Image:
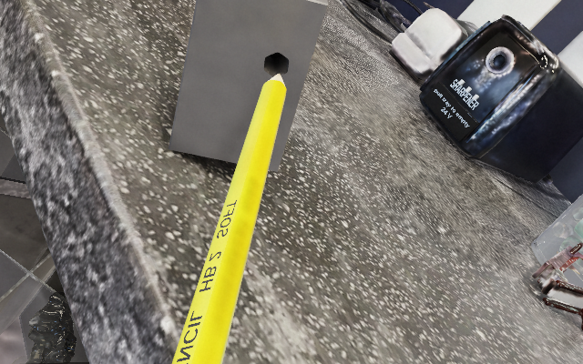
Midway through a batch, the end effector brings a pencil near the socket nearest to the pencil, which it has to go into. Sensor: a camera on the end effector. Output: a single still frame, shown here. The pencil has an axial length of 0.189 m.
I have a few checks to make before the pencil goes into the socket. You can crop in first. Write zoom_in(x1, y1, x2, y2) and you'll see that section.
zoom_in(220, 30, 330, 140)
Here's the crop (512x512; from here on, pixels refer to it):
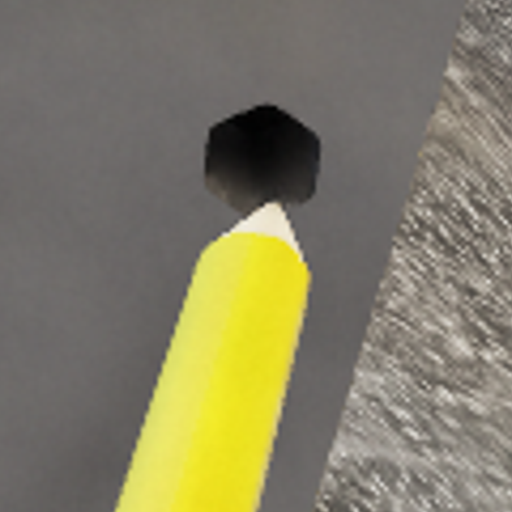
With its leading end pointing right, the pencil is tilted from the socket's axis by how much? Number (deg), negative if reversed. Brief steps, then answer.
Leading end at (275, 201)
30 mm back along its center line: (222, 392)
If it were straight, that would be at (289, 408)
The difference has a component of 66.3 px left
At about 17.71 px/mm, that's 66.3 / 17.71 = 3.7 mm
Its rear end leans asin(3.7 / 30) = 7° that way, so its leading end points right
=> 7
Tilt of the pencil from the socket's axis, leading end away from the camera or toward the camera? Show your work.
Leading end at (275, 201)
30 mm back along its center line: (222, 392)
If it were straight, that would be at (289, 408)
The difference has a component of 17.8 px toward the camera
At about 15.78 px/mm, that's 17.8 / 15.78 = 1.1 mm
Its rear end leans asin(1.1 / 30) = 2° that way, so its leading end points away from the camera
=> Away
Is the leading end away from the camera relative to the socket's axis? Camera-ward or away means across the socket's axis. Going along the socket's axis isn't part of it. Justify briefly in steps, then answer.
Leading end at (275, 201), socket at (262, 162)
Gap along the axis ≈ 10.8 mm
Pushed straight in, it lands at (271, 140)
Its miss has a component of 22.0 px toward the camera
Scale that way ≈ 13.7 px/mm
Offset = 22.0 / 13.7 = 1.6 mm
=> No
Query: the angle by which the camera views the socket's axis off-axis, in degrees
22 deg
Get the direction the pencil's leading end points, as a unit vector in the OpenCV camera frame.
[0.08, -0.51, 0.86]
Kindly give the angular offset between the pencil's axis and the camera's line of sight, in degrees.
22 deg
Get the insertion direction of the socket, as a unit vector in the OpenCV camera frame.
[-0.04, -0.54, 0.84]
